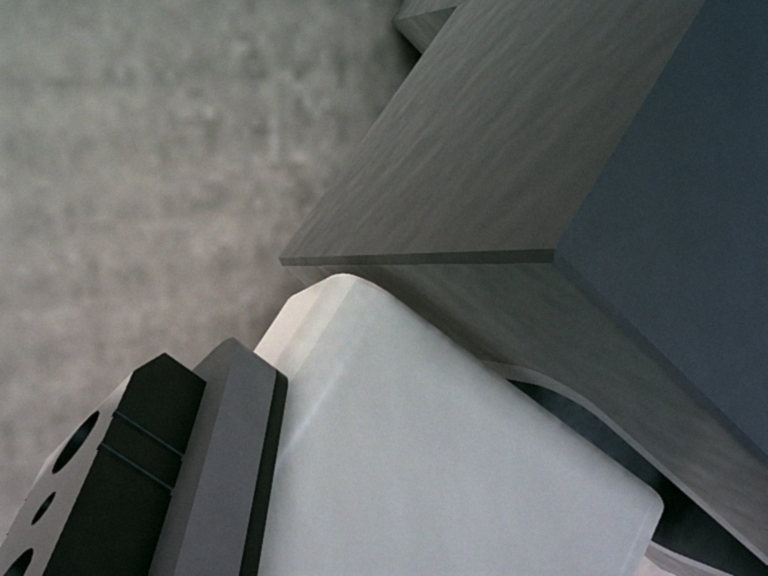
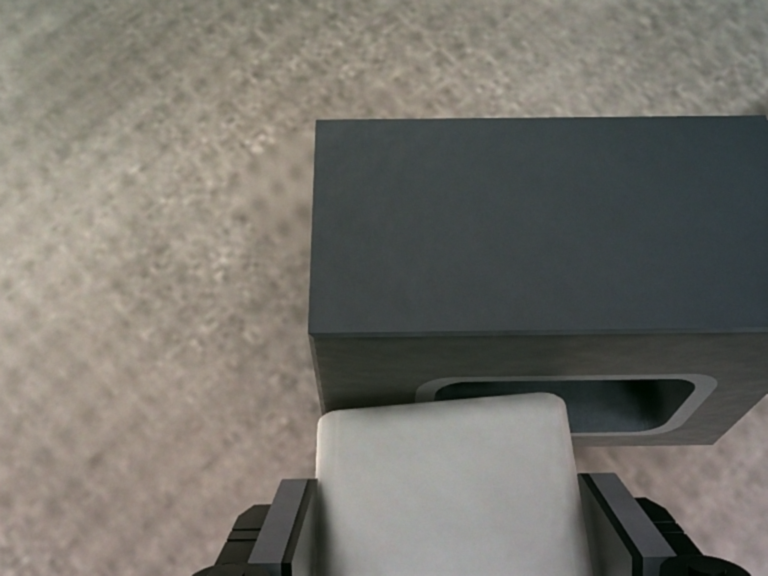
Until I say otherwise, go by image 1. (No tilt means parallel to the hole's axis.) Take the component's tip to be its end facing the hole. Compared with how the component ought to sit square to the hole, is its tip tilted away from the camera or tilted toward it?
Away from the camera

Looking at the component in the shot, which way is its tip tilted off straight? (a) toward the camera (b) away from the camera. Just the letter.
b

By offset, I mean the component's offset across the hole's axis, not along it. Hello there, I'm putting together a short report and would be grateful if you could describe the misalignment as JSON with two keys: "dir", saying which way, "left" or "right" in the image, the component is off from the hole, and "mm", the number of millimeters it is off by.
{"dir": "left", "mm": 21.1}

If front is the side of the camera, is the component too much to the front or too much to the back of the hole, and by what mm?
Too much to the front, 10.6 mm.

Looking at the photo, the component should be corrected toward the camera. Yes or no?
No

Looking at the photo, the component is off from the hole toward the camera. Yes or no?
Yes

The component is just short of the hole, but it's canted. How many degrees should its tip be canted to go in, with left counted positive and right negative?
-2.9°

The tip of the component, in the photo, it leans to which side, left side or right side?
left
